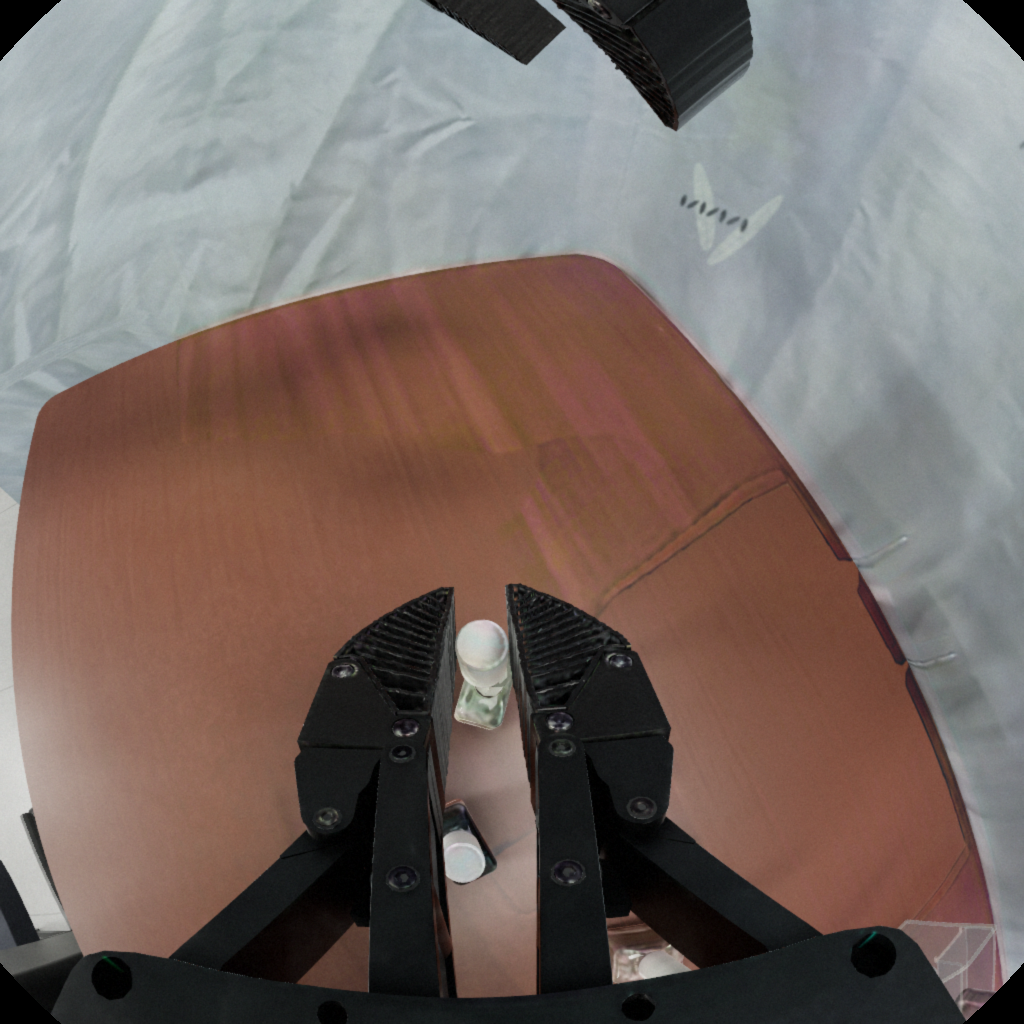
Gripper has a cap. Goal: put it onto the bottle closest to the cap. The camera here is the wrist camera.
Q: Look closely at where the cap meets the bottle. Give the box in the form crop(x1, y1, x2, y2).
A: crop(430, 620, 530, 720)
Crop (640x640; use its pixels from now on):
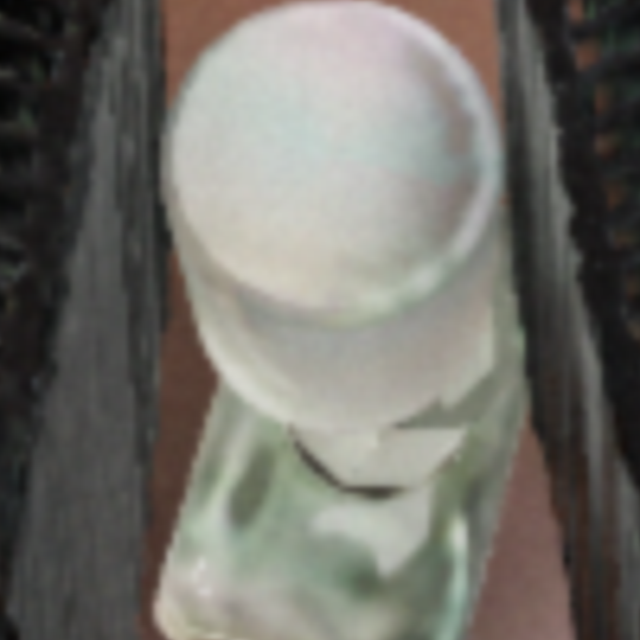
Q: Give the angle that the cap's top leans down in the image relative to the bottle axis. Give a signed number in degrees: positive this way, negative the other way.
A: -1
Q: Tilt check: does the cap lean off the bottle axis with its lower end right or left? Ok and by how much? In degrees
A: 6° right
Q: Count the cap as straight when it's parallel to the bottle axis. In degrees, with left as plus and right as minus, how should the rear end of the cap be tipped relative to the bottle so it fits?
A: -6°
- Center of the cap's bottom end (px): x=340, y=290
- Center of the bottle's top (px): x=421, y=336
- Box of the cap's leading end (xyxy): [193, 150, 488, 433]
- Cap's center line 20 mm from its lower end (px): x=335, y=206
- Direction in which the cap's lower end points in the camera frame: [-0.04, 0.51, 0.86]
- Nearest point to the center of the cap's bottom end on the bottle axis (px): x=449, y=292
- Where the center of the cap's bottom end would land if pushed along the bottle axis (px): x=321, y=335
